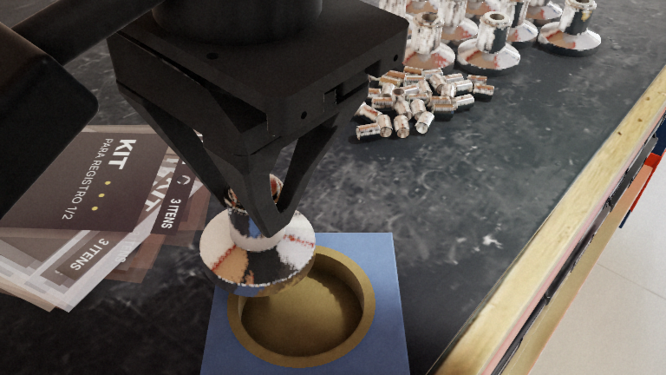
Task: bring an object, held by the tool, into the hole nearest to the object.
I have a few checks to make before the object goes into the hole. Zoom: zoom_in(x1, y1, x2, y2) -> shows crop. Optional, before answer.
zoom_in(100, 45, 430, 375)
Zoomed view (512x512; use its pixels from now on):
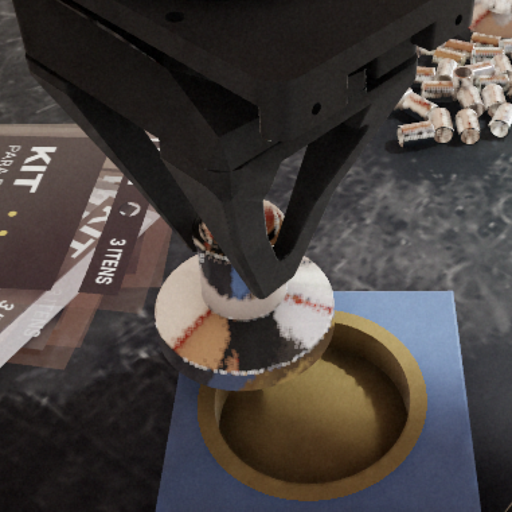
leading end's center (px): [246, 319]
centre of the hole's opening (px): [312, 395]
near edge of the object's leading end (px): [250, 391]
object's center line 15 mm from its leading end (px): [244, 287]
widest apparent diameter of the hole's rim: 196 px
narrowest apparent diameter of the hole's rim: 162 px
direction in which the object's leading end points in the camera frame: [-0.04, 0.75, 0.66]
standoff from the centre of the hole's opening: 17.7 mm
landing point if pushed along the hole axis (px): [250, 354]
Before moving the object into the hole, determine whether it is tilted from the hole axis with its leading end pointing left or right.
left
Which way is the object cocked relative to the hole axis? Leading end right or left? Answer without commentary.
left
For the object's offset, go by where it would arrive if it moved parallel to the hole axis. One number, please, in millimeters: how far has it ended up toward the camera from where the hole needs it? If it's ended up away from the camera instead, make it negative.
-19.1 mm
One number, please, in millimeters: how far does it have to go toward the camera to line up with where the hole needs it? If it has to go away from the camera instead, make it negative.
+19.1 mm
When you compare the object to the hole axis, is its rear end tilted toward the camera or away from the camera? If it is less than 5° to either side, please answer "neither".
neither
